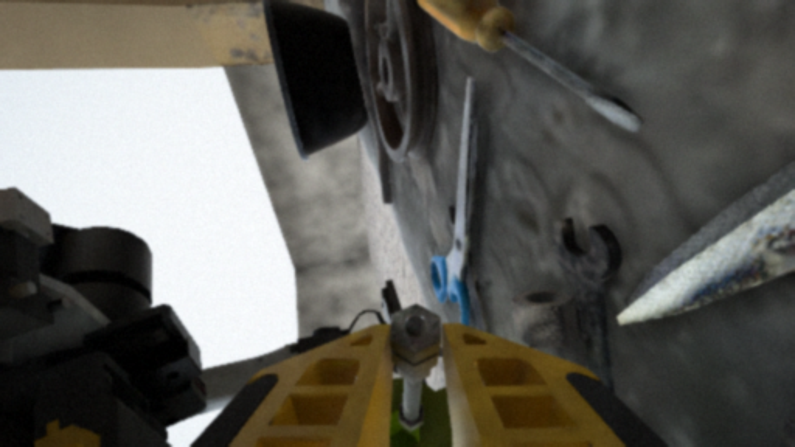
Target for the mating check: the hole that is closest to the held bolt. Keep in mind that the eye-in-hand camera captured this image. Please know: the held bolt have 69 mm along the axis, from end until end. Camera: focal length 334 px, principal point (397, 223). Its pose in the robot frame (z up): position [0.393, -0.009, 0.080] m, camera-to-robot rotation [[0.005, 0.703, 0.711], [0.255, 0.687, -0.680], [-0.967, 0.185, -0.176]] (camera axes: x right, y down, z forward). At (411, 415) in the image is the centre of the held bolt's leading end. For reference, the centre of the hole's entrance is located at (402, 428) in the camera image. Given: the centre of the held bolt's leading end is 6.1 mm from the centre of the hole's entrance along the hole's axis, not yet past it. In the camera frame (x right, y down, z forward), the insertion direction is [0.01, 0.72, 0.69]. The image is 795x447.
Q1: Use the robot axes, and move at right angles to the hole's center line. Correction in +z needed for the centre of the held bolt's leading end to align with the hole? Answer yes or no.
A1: Yes

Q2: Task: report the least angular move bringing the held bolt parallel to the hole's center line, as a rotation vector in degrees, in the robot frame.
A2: [0, 0, -1]

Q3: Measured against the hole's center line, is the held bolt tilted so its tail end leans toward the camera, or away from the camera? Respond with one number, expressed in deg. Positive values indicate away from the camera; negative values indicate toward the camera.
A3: 1.3

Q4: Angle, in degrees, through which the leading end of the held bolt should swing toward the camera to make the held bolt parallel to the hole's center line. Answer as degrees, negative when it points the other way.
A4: -1.3

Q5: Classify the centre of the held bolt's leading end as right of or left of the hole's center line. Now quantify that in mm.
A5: 3 mm right

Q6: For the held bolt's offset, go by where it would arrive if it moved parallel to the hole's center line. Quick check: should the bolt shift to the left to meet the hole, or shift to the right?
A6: It should shift to the left.

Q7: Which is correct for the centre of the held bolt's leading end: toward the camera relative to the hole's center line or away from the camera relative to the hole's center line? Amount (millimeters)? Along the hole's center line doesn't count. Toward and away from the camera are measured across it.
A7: 3 mm away

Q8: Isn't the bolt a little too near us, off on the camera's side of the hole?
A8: No

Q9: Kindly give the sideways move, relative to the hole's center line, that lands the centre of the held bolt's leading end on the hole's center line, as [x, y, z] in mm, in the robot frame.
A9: [-0.1, 1.9, 4.0]

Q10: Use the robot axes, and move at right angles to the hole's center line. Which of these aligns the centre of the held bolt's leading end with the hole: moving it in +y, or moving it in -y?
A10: +y

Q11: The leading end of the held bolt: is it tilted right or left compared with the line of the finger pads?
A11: Left

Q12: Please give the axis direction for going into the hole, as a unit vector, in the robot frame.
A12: [1.00, 0.03, 0.00]

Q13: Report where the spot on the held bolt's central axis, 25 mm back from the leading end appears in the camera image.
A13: (412, 390)

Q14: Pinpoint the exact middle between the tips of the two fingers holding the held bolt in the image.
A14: (415, 337)

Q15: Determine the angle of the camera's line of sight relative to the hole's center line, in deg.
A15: 14.7

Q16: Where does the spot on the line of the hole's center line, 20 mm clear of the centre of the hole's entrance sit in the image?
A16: (402, 412)

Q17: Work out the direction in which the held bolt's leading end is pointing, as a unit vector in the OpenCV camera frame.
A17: [0.01, 0.74, 0.68]

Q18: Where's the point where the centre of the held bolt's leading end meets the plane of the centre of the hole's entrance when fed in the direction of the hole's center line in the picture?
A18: (410, 420)

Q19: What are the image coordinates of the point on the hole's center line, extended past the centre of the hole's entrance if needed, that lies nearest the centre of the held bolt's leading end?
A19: (402, 423)
